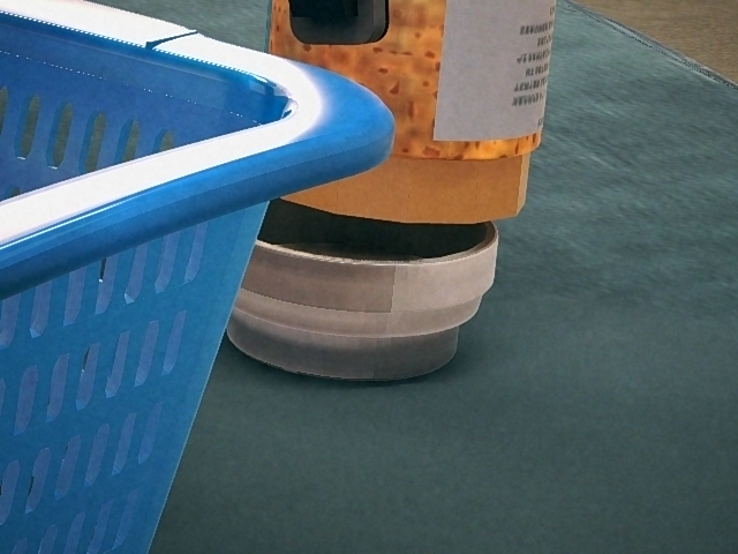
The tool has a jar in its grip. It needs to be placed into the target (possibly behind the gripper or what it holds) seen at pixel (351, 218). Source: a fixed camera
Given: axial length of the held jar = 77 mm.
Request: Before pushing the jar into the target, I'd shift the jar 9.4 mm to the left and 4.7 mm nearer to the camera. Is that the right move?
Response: Not yet. Tilt the jar's tail end 4° nearer to the camera, pivoting on its leading end. Then make that move, and slide it straight in.

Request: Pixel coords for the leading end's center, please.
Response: [393, 193]

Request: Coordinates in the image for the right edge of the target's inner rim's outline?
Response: [487, 230]

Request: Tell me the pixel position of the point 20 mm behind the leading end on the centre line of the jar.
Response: [401, 110]

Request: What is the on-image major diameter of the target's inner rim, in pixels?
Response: 269

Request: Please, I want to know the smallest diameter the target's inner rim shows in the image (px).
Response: 78

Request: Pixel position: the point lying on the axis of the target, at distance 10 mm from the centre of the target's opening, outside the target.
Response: [355, 177]

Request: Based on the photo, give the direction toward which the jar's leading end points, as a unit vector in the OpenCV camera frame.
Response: [-0.09, 0.97, 0.23]

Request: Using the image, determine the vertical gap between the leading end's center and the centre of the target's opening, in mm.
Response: 5.8

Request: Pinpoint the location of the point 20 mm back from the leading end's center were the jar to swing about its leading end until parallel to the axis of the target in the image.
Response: [401, 111]

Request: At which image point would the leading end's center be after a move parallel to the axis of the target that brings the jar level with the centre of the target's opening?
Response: [391, 216]

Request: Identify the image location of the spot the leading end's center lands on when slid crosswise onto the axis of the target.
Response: [353, 194]
